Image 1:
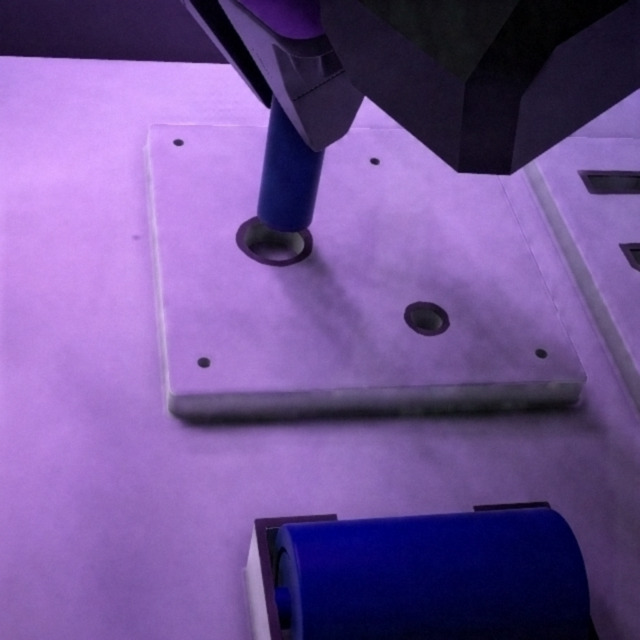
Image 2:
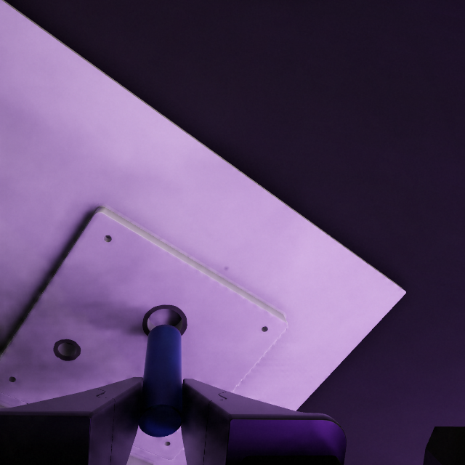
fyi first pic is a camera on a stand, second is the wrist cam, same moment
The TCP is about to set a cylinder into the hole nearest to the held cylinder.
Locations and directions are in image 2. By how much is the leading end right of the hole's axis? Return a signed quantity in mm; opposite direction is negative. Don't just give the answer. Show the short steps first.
Leading end at x=164, y=337, hole at x=164, y=323
Gap along the axis ≈ 7.7 mm
Pushed straight in, it lands at x=165, y=328
Its miss has a component of 0.6 px right
Scale that way ≈ 2.05 px/mm
Offset = 0.6 / 2.05 = 0.3 mm
Final answer: 0.3
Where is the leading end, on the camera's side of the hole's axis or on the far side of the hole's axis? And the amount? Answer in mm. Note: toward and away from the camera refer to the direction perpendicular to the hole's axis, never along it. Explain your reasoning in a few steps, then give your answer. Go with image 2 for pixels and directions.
Image 2: leading end at x=164, y=337, hole at x=164, y=323
Image 1: leading end at x=284, y=215, hole at x=274, y=239
Let g be the gap along the axis, d the offset away from image 2's camera, and s the offset to the right in image 2
s ≈ 0.3 mm
In image 2 it looks 6.5 mm out along the axis: 0.56 g + 0.83 d = 6.5
In image 1 it looks 1.7 mm across the axis (right is positive): 0.72 d - 0.69 s = 1.7
Solving: g = 7.7 mm, d = 2.6 mm
Final answer: 2.6 mm to the far side
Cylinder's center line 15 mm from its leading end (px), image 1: x=291, y=172
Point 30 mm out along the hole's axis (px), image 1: x=287, y=154
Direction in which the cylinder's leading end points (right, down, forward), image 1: [-0.15, 0.70, 0.70]
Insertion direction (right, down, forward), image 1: [-0.14, 0.69, 0.71]
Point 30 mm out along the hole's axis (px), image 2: x=162, y=364
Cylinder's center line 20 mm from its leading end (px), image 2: x=163, y=366
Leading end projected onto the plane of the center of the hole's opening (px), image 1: x=281, y=236
